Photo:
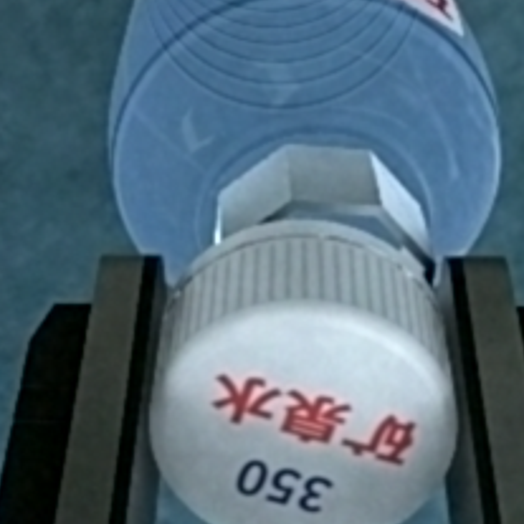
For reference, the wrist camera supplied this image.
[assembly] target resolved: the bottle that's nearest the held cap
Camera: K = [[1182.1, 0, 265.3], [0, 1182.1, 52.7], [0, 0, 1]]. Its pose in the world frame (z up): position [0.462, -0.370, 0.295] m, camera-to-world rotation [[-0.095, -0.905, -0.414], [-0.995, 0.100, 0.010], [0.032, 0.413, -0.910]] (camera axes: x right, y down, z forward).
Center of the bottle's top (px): (323, 295)
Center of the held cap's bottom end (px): (302, 339)
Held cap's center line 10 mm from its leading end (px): (302, 395)
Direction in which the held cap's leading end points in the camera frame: [0.02, -0.39, 0.92]
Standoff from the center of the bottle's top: 3.8 mm
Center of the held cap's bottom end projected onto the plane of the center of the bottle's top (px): (300, 319)
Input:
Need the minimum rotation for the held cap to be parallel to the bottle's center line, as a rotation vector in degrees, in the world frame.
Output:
[3, -2, 0]
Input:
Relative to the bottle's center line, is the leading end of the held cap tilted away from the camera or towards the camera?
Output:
Away
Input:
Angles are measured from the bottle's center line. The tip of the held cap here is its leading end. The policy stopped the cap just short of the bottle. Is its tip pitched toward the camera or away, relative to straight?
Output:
Its tip is pitched away from the camera.
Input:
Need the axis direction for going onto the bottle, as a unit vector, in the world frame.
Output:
[0.00, 0.00, -1.00]
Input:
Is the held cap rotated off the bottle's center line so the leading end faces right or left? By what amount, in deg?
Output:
3° right
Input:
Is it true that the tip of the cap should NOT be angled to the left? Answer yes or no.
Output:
no
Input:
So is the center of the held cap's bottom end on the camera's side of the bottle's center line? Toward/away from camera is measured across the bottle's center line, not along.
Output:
No
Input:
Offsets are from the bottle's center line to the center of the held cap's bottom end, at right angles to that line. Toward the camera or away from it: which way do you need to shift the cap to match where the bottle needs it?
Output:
Toward
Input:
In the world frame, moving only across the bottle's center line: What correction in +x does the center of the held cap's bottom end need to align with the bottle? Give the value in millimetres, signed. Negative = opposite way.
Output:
3.2
